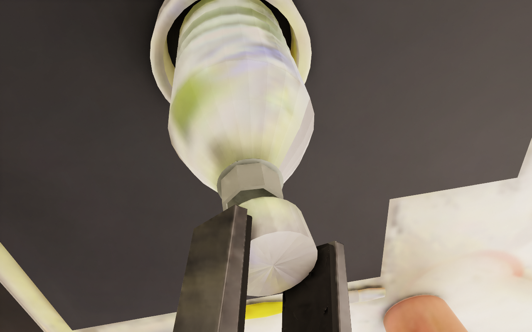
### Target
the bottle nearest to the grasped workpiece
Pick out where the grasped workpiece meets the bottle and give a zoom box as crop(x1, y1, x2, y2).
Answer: crop(190, 110, 390, 310)
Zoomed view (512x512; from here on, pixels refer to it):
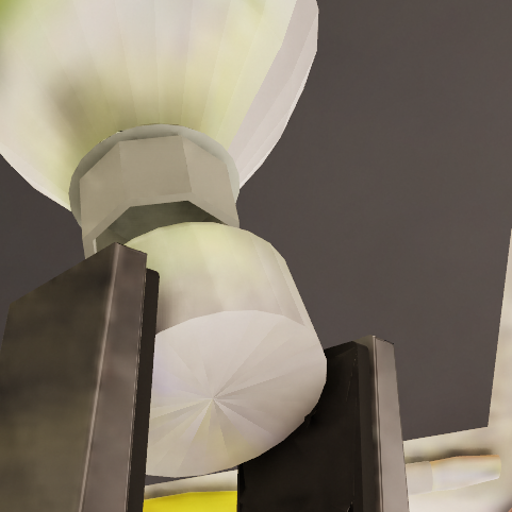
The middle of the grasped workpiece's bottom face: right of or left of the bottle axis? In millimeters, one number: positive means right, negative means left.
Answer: 1.3
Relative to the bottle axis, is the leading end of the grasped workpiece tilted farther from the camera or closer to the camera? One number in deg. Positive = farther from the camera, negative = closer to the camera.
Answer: 1
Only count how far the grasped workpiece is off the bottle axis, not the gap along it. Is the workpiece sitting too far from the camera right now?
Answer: No
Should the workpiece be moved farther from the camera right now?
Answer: Yes
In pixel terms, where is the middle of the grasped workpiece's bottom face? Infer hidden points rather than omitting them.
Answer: (178, 300)
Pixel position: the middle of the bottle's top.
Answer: (162, 253)
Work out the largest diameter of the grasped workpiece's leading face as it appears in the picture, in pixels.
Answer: 219 px
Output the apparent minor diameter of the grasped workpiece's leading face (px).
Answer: 151 px
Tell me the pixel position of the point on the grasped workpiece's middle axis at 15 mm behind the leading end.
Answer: (209, 389)
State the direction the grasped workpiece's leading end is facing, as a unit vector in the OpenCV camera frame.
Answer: [-0.25, -0.57, 0.78]
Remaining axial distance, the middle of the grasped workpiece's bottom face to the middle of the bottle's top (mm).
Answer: 14.1 mm
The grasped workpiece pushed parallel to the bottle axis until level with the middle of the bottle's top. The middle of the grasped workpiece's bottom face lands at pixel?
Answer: (167, 225)
